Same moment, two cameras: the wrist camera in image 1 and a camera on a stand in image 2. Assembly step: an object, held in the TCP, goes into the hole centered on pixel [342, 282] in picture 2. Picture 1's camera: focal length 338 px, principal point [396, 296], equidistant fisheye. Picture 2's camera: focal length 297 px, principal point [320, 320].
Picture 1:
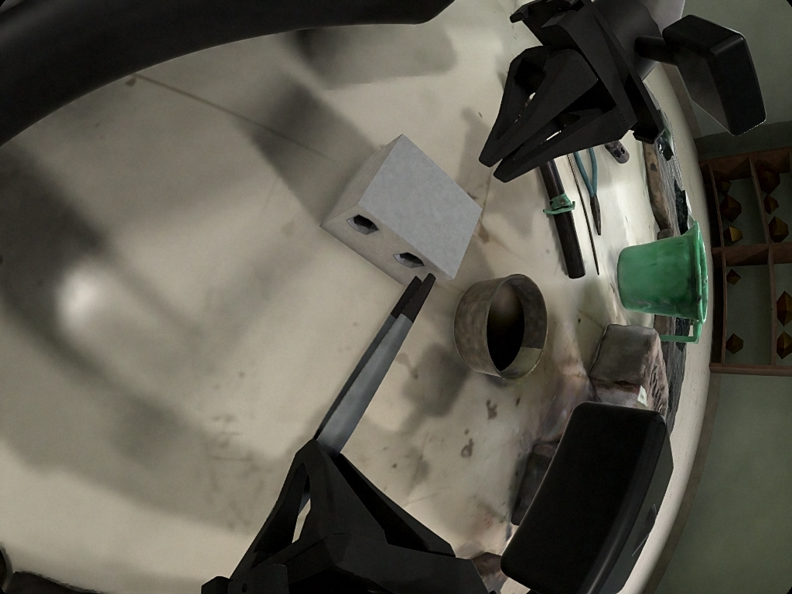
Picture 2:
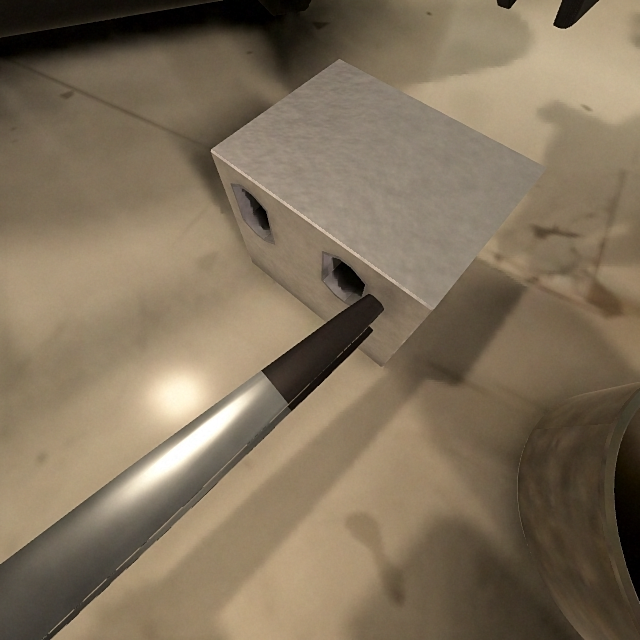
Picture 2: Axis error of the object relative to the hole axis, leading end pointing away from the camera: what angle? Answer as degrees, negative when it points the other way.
1

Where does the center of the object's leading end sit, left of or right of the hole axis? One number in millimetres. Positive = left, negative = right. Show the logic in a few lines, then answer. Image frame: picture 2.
Leading end at [370, 314], hole at [342, 282]
Gap along the axis ≈ 4.0 mm
Pushed straight in, it lands at [380, 303]
Its miss has a component of 42.1 px right
Scale that way ≈ 3.71 px/mm
Offset = 42.1 / 3.71 = 11.3 mm
So: -11.3

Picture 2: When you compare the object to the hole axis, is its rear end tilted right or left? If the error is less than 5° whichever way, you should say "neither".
Left

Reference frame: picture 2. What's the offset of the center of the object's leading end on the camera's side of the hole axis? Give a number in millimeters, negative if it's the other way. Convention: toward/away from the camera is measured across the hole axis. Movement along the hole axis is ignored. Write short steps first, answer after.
Picture 2: leading end at [370, 314], hole at [342, 282]
Picture 1: leading end at [425, 277], hole at [409, 260]
Let g be the gap along the axis, d the offset away from picture 2's camera, and s the offset to the right in picture 2
s ≈ 11.3 mm
In picture 2 it looks 0.7 mm out along the axis: 0.91 g + 0.41 d - 0.03 s = 0.7
In picture 1 it looks 12.8 mm across the axis (right is positive): -0.65 d + 0.76 s = 12.8
Solving: g = 4.1 mm, d = -6.5 mm
So: 6.5
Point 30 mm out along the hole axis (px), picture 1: [387, 305]
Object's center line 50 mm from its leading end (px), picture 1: [383, 349]
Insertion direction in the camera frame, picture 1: [0.41, -0.86, 0.29]
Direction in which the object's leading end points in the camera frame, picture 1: [0.48, -0.79, 0.38]
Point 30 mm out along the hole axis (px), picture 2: [266, 361]
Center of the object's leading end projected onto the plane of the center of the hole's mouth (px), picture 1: [428, 271]

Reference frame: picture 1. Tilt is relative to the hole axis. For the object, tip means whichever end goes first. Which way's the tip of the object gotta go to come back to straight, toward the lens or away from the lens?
Toward

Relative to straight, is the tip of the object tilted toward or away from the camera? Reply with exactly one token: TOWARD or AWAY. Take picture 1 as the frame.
AWAY

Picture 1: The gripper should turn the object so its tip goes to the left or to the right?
So the tip goes to the left.

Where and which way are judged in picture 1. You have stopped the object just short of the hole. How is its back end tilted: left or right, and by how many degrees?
Left, 5°

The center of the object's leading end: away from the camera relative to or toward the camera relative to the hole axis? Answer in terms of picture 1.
Away

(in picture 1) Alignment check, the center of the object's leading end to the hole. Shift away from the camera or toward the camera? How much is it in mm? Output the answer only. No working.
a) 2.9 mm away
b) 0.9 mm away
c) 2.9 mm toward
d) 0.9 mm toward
c

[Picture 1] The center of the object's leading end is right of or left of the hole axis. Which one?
Right
